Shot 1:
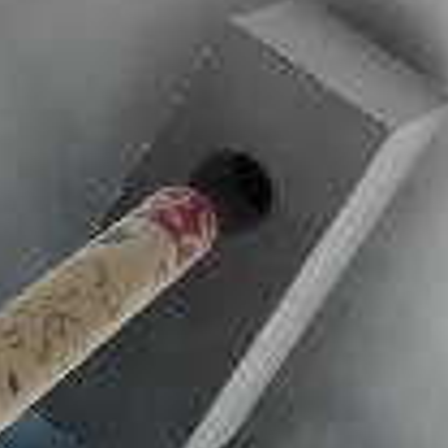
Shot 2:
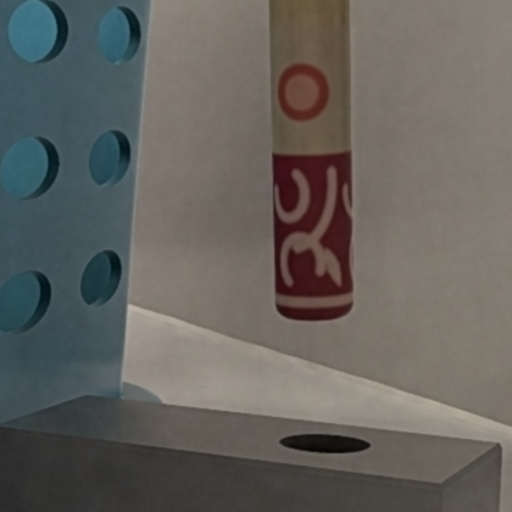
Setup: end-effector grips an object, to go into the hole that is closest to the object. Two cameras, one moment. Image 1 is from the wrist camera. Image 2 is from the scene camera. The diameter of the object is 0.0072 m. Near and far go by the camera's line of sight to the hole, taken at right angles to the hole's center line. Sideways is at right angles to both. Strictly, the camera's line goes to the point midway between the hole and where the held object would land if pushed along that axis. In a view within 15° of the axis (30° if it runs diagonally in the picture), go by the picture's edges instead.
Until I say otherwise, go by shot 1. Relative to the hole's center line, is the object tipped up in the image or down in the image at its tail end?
down
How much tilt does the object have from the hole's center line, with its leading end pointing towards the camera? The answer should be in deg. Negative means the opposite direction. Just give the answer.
0
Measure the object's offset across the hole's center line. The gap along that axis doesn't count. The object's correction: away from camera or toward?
Toward the camera.
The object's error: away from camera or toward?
Away from the camera.
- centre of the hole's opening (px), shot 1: x=229, y=193
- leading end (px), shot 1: x=182, y=221
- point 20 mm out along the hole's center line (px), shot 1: x=170, y=222
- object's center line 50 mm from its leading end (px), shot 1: x=24, y=349
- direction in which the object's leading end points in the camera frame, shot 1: [0.38, -0.14, 0.92]
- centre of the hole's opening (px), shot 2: x=324, y=443
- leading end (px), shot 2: x=314, y=316
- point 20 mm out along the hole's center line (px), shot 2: x=332, y=231
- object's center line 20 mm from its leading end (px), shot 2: x=311, y=102
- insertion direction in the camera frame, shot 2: [-0.02, 0.99, 0.14]
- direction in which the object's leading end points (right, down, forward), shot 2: [0.04, 0.98, 0.18]
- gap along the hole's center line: 12 mm
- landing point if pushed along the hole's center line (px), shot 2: x=310, y=440
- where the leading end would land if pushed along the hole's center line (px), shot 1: x=217, y=204
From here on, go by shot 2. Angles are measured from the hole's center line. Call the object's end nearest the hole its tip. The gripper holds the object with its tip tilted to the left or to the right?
The tip is tilted to the right.
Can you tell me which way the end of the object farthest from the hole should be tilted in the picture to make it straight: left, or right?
Right
